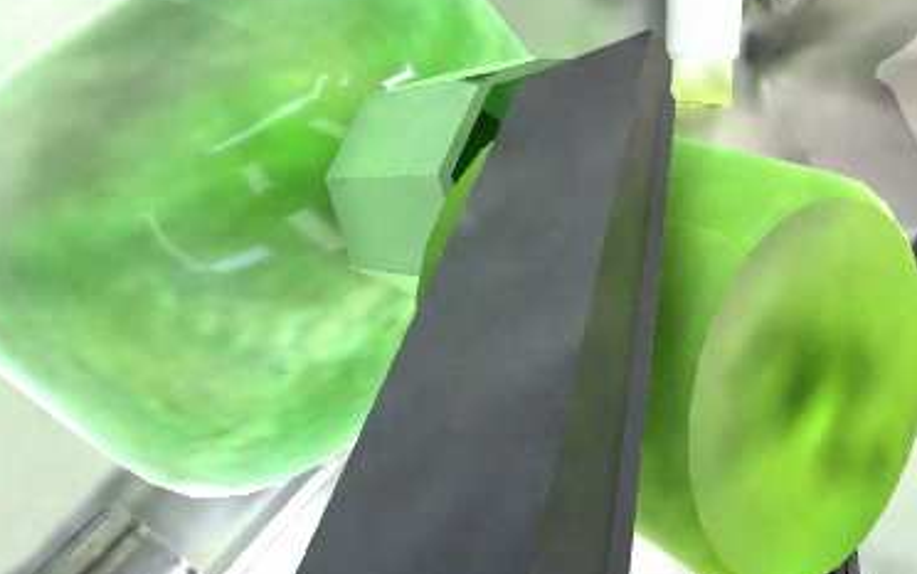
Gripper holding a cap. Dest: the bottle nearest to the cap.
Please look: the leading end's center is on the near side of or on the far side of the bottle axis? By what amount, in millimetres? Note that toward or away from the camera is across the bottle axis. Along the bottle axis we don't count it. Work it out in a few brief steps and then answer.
Leading end at (571, 280), bottle at (563, 184)
Gap along the axis ≈ 7.4 mm
Pushed straight on, it lands at (531, 275)
Its miss has a component of 25.0 px to the near side
Scale that way ≈ 7.46 px/mm
Offset = 25.0 / 7.46 = 3.4 mm
Answer: Near side, 3.4 mm

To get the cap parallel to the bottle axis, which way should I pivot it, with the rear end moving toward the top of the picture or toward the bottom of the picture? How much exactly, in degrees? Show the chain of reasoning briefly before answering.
Leading end at (571, 280)
30 mm back along its center line: (801, 349)
If it were straight, that would be at (795, 308)
The difference has a component of 41.2 px toward the bottom of the picture
At about 12.67 px/mm, that's 41.2 / 12.67 = 3.3 mm
Its rear end leans asin(3.3 / 30) = 6° that way, so its leading end points toward the top of the picture
Answer: Up, 6°

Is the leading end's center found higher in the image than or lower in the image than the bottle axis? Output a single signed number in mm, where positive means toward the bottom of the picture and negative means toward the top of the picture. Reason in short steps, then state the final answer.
Leading end at (571, 280), bottle at (563, 184)
Gap along the axis ≈ 7.4 mm
Pushed straight on, it lands at (531, 275)
Its miss has a component of 93.1 px toward the bottom of the picture
Scale that way ≈ 9.06 px/mm
Offset = 93.1 / 9.06 = 10.3 mm
Answer: +10.3

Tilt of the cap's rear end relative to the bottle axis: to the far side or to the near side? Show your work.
If it were straight, the cap would be seen about 37° from end-on
It's seen about 40° from end-on
Its rear end leans 40 - 37 = 3° to the far side, so its leading end points to the near side
Answer: Far side
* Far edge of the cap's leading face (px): (696, 281)
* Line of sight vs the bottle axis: 36°
